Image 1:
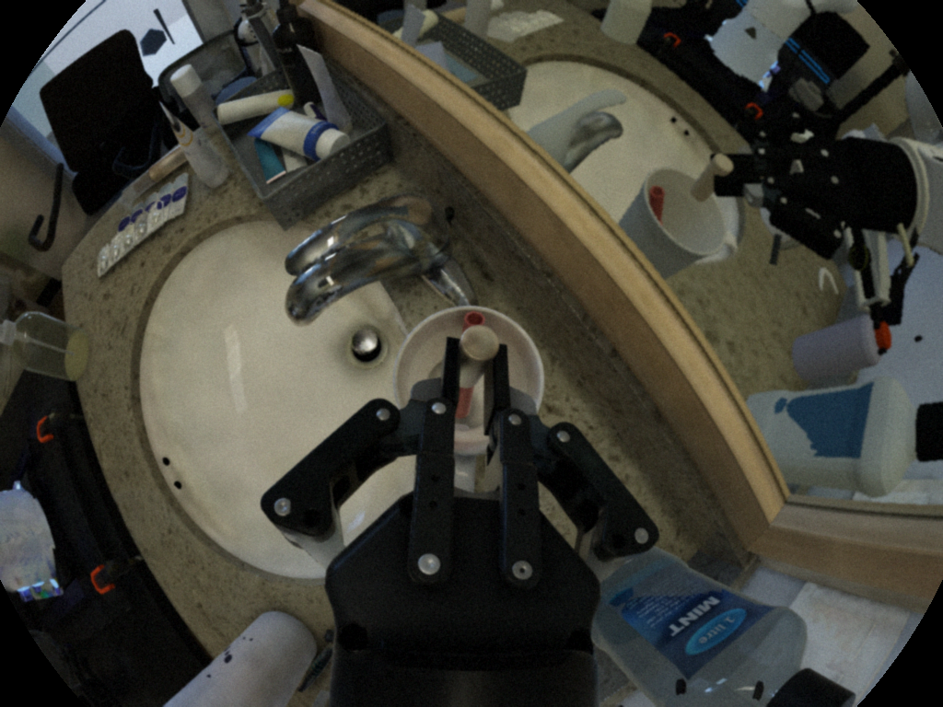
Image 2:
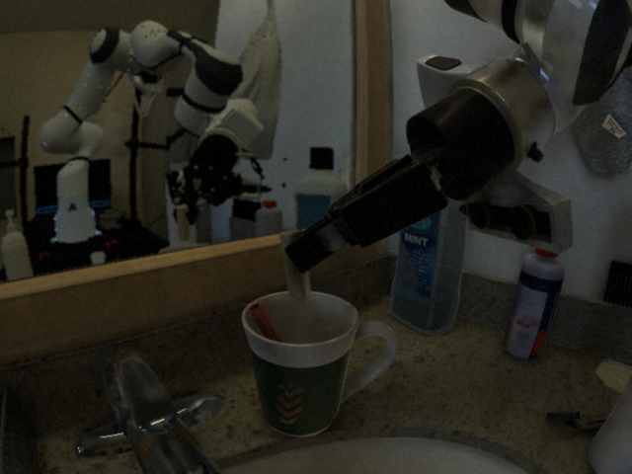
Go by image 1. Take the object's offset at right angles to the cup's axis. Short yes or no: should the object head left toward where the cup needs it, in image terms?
No
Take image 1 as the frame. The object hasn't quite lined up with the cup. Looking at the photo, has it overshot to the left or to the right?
It has overshot to the left.
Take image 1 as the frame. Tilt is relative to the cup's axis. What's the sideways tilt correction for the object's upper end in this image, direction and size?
Left, 5°
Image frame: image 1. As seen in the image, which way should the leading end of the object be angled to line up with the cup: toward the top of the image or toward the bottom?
top
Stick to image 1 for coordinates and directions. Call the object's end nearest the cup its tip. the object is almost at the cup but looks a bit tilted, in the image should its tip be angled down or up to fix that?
its tip should be angled up.
